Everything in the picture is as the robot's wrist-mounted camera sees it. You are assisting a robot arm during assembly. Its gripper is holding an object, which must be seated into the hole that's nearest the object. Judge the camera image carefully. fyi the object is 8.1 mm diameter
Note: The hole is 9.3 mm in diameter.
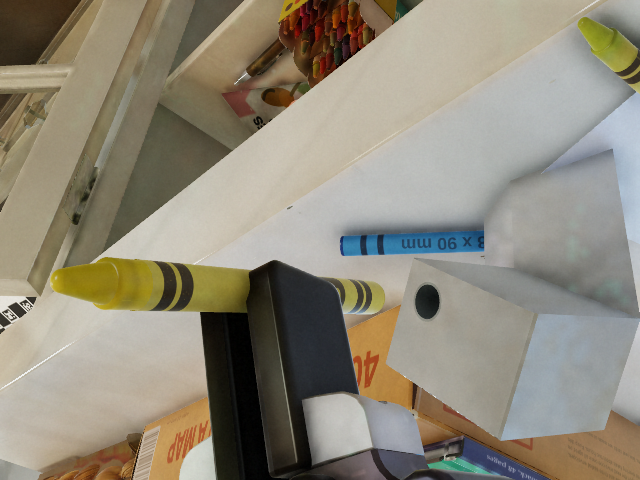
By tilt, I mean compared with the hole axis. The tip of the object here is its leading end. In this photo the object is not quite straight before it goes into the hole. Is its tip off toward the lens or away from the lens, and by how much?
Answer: Away from the lens, 21.0°

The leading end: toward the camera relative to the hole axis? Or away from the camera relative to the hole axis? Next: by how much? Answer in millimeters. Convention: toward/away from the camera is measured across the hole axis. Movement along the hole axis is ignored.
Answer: Toward, 3.8 mm

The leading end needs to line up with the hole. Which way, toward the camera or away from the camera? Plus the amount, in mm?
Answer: Away, 3.8 mm
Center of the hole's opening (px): (427, 301)
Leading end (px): (371, 297)
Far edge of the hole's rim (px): (415, 301)
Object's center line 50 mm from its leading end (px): (241, 290)
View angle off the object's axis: 29.1°
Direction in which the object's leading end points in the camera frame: [0.55, 0.09, 0.83]
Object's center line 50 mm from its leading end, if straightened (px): (184, 286)
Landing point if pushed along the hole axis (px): (437, 301)
